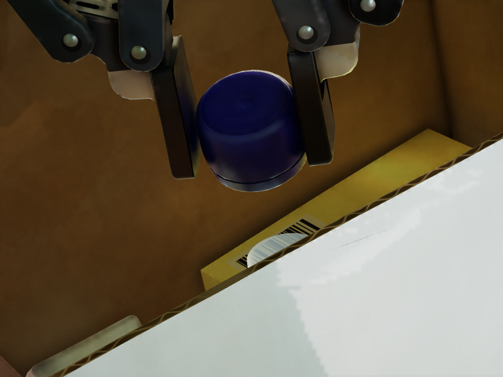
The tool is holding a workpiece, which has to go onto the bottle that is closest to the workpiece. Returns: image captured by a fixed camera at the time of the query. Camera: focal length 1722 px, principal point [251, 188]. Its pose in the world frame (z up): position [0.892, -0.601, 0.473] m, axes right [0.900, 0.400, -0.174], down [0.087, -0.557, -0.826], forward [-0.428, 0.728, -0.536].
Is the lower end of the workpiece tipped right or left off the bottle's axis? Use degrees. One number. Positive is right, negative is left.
3

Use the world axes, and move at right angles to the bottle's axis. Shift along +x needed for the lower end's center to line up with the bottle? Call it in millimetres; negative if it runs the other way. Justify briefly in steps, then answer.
Move right ≈ 1.2 mm, along [0.87, 0.50, 0.00]
Move farther from the camera ≈ -7.6 mm, along [-0.50, 0.87, 0.00]
x: 1.2 × 0.87 + -7.6 × -0.5 = 4.8 mm
Answer: 4.8

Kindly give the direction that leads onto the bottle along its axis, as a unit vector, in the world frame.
[0.00, 0.00, -1.00]

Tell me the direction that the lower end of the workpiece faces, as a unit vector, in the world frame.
[-0.07, 0.25, -0.97]

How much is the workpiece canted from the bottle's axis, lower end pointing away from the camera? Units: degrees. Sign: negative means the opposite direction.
15

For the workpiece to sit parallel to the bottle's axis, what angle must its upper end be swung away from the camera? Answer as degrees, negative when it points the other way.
15

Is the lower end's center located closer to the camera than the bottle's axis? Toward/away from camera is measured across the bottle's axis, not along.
No

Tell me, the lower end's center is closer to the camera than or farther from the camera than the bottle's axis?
Farther

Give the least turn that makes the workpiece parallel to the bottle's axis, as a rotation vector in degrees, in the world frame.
[-14, -4, 0]
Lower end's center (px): [259, 154]
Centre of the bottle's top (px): [284, 254]
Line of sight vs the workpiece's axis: 44 degrees
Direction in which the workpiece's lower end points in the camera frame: [0.20, 0.65, 0.73]
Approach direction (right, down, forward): [0.17, 0.83, 0.54]
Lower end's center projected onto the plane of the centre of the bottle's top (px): [277, 241]
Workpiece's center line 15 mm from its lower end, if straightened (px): [250, 111]
